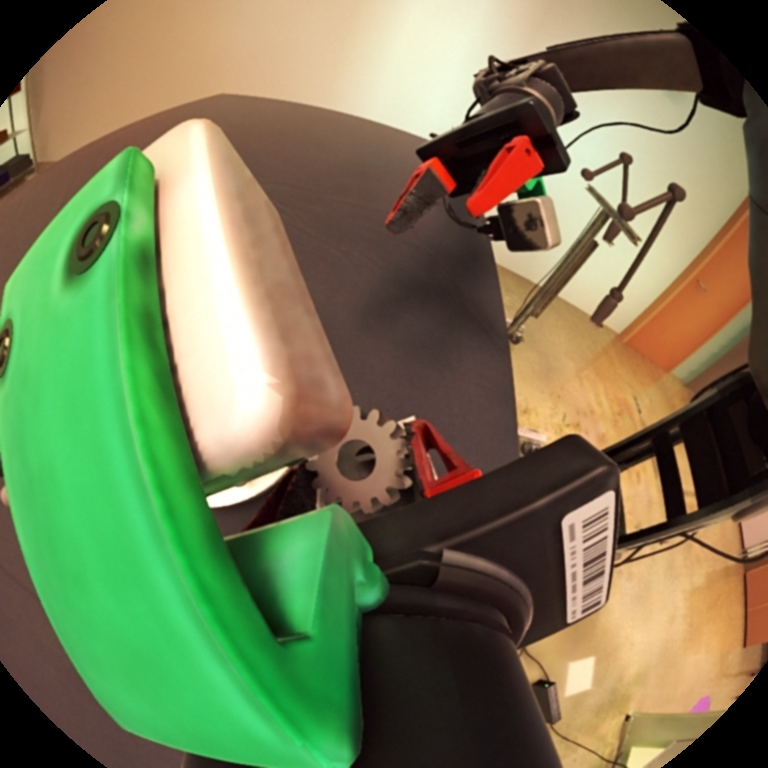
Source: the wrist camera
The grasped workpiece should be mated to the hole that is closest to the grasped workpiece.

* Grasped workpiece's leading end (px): [370, 461]
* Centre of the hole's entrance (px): [368, 499]
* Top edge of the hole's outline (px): [368, 453]
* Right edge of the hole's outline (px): [415, 498]
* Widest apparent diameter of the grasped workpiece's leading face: 92 px
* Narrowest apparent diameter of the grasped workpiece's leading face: 90 px
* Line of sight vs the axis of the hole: 15 deg
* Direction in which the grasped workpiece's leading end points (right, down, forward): [0.18, 0.26, 0.95]
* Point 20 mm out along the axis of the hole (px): [356, 497]
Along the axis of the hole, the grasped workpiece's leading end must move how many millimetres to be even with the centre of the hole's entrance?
Unclear when looking along the axis: probably 1 to 18 mm. A look from the side would help.
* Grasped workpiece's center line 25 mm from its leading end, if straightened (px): [354, 452]
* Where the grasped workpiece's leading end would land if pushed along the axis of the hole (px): [374, 464]
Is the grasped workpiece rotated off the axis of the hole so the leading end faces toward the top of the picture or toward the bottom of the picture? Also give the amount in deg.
Up, 6 deg
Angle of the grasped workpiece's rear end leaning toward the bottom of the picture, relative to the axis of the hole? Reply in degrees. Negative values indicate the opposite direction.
6
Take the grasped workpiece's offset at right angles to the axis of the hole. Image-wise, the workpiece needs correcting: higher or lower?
Lower
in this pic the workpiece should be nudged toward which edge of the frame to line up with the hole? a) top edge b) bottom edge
b
